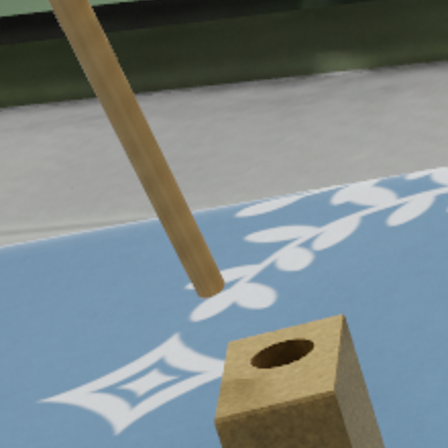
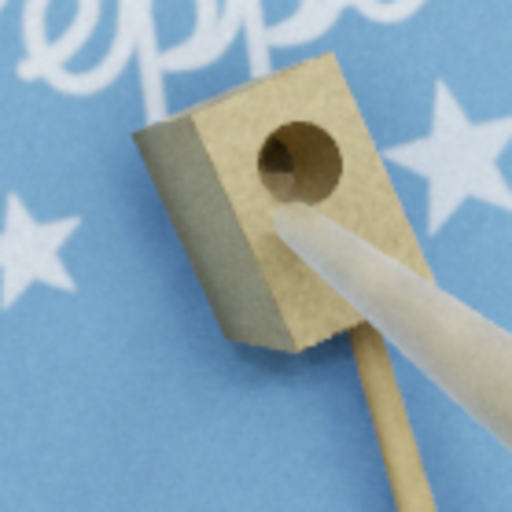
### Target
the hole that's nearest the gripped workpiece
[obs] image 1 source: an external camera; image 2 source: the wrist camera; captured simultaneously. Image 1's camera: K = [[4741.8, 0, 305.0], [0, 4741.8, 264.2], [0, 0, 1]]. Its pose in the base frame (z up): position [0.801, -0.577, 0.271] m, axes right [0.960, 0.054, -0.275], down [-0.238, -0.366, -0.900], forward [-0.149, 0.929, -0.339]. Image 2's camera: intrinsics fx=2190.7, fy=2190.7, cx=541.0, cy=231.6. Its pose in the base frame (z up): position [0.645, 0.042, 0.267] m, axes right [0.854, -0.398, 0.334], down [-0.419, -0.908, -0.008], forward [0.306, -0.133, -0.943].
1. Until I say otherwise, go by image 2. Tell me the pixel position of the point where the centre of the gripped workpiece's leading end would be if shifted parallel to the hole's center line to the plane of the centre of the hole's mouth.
(266, 223)
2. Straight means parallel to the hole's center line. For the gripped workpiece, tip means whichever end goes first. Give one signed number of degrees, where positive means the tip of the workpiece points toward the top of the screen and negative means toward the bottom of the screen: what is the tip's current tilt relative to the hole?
6.5
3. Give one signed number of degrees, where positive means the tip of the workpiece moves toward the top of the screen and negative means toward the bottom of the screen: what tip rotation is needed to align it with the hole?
-6.5
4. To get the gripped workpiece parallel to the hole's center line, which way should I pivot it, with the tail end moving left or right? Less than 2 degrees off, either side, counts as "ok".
right
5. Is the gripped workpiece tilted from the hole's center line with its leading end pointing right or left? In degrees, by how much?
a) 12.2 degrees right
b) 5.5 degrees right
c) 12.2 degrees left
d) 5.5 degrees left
b
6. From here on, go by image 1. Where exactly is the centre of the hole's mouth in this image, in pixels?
(282, 353)
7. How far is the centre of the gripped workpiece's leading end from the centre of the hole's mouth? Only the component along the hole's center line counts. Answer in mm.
12.8 mm
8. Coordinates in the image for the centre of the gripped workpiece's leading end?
(213, 291)
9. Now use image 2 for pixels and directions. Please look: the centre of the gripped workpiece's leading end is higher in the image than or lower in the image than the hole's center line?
lower
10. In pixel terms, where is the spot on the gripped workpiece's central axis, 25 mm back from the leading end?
(330, 249)
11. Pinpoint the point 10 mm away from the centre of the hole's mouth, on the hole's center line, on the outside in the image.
(323, 160)
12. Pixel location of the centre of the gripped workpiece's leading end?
(293, 221)
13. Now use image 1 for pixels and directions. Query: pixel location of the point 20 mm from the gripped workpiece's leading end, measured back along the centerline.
(151, 168)
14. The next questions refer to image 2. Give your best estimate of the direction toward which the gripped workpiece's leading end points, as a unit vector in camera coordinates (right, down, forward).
[-0.24, -0.11, 0.97]
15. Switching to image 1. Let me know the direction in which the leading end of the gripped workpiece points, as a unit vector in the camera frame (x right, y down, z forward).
[0.41, 0.83, 0.37]
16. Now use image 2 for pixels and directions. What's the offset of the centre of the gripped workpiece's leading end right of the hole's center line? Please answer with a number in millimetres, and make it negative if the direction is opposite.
-3.7
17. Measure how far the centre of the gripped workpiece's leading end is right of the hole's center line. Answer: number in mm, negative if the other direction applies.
-3.7
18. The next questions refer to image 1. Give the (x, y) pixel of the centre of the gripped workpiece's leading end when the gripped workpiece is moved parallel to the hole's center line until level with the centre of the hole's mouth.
(239, 375)
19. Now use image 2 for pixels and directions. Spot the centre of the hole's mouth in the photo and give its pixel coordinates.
(300, 164)
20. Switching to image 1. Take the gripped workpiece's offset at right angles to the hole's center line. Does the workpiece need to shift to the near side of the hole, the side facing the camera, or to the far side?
far
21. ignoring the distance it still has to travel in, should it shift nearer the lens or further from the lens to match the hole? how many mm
further from the lens, 3.0 mm
